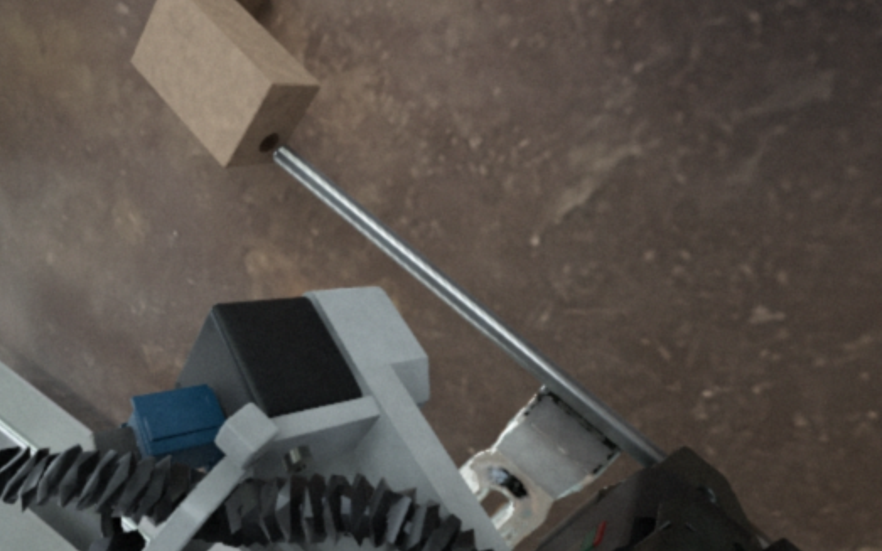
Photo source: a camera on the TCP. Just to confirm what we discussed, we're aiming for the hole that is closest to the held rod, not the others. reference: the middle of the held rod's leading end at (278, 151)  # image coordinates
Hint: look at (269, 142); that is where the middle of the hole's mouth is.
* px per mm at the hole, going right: 2.9
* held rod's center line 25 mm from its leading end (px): (331, 194)

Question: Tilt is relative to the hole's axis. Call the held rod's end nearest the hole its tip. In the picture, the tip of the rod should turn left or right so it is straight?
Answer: right

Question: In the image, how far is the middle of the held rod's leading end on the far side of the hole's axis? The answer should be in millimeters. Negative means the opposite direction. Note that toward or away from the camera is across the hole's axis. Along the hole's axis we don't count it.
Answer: +3

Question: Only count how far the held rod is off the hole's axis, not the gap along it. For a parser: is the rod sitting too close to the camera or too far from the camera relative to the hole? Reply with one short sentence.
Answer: It is too far from the camera.

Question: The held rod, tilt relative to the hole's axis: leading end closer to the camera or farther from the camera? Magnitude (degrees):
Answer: 4° closer

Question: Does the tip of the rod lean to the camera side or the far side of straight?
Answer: It leans to the camera side, by 4°.
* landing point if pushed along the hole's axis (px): (273, 145)
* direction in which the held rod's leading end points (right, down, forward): [-0.75, -0.61, 0.24]
